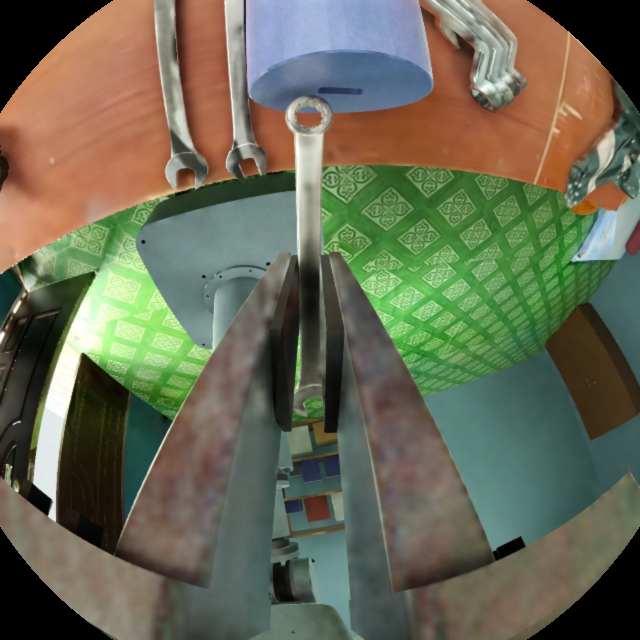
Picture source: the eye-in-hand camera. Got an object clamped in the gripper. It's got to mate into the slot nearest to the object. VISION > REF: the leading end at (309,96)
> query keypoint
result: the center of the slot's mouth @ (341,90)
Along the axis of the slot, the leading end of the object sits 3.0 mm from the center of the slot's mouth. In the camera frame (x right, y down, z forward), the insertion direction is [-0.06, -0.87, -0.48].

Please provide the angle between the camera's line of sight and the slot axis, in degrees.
69°

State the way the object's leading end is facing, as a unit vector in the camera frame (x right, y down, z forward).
[0.00, -0.88, -0.47]

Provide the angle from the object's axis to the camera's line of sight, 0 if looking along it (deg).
69°

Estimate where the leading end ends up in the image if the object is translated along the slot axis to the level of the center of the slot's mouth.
(308,88)

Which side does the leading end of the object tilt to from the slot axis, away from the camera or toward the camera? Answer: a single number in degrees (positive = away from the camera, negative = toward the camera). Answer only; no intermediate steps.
1

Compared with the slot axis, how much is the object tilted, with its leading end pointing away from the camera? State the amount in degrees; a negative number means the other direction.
1

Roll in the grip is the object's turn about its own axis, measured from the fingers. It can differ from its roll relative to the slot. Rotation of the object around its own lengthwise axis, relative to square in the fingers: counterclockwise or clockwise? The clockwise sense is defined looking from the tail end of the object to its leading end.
Clockwise

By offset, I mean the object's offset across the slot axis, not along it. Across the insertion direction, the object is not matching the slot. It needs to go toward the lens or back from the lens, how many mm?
Back from the lens, 4.2 mm.

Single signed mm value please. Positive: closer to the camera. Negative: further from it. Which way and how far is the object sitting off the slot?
4.2

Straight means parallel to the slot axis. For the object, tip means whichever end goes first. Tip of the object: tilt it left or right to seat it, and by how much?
Left by 4°

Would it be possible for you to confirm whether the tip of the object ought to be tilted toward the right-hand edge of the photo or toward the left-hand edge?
It ought to be tilted toward the left-hand edge.
